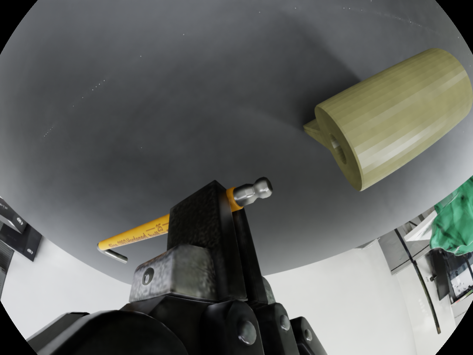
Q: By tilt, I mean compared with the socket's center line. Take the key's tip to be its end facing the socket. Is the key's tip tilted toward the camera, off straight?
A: Yes.
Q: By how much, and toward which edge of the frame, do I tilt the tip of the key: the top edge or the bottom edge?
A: 5° toward the top edge
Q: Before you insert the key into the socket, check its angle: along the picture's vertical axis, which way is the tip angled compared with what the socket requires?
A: Down
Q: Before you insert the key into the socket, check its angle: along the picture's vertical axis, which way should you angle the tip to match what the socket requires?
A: Up
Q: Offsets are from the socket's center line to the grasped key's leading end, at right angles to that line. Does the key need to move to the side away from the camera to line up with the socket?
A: Yes
